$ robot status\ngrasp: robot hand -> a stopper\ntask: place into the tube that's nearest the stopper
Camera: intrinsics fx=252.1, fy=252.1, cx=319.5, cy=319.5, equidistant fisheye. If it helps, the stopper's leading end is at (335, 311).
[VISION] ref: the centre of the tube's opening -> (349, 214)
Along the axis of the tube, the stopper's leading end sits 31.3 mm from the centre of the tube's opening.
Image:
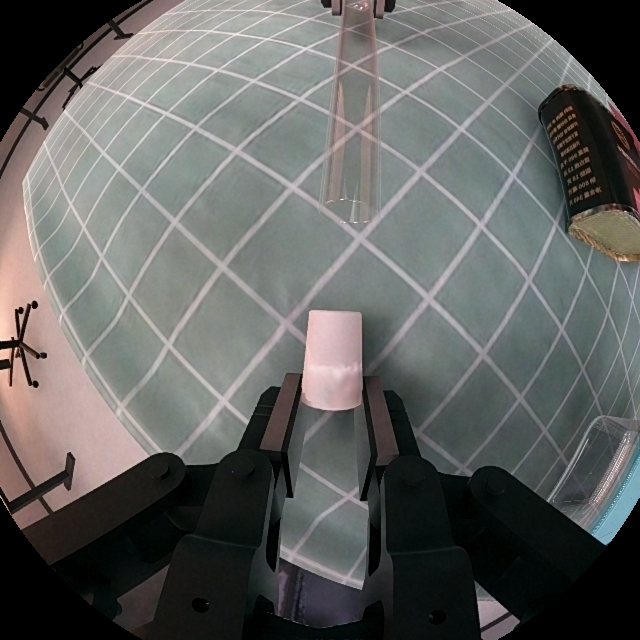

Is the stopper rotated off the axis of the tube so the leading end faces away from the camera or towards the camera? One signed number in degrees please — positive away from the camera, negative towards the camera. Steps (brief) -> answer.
Leading end at (335, 311)
20 mm back along its center line: (332, 375)
If it were straight, that would be at (329, 375)
The difference has a component of 0.1 px towards the camera
At about 0.79 px/mm, that's 0.1 / 0.79 = 0.1 mm
Its tail end leans asin(0.1 / 20) = 0° that way
=> 0
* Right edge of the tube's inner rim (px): (377, 216)
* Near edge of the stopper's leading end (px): (335, 310)
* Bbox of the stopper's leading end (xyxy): [309, 310, 361, 312]
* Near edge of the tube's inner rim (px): (350, 202)
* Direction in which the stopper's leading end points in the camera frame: [0.04, -1.00, -0.02]
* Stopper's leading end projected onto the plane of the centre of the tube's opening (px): (343, 213)
